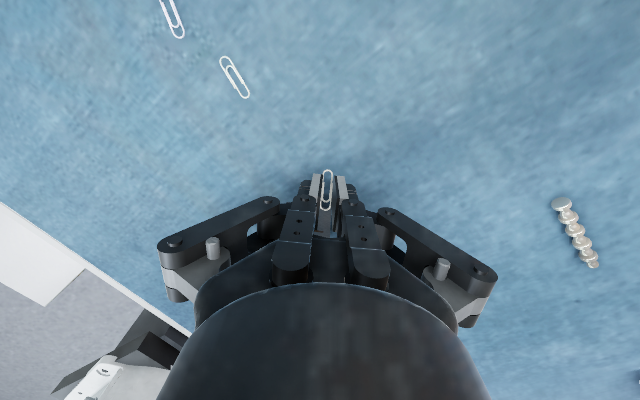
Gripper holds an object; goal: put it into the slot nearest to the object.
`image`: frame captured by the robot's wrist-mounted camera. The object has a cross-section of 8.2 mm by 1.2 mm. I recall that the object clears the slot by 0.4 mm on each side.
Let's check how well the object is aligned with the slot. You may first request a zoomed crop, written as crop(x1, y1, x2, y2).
crop(270, 140, 370, 240)
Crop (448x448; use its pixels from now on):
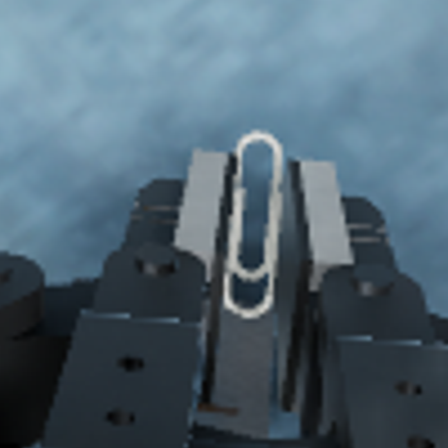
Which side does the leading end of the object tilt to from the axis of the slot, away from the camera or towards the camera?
Towards
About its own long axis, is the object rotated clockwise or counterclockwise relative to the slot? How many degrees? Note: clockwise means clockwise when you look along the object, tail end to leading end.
Unclear from this view: probably between 5° clockwise and 30° counterclockwise. A closer look or another angle would help.
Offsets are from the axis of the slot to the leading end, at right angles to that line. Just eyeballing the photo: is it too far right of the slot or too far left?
It's too far right.
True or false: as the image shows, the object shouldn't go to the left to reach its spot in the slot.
False
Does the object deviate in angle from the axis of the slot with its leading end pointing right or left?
Right
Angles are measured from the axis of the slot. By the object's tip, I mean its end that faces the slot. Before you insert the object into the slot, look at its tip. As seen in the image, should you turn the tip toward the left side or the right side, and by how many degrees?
The left side, 4 degrees
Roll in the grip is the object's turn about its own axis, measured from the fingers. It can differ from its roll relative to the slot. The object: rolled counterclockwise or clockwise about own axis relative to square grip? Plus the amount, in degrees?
Unclear from this view: probably between 17° clockwise and 18° counterclockwise. A closer look or another angle would help.
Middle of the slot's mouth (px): (212, 408)
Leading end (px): (245, 316)
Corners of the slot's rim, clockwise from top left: (184, 400), (240, 408), (239, 416), (183, 408)
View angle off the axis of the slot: 54°
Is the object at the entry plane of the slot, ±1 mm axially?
No
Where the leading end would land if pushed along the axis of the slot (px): (229, 410)
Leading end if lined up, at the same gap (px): (227, 314)
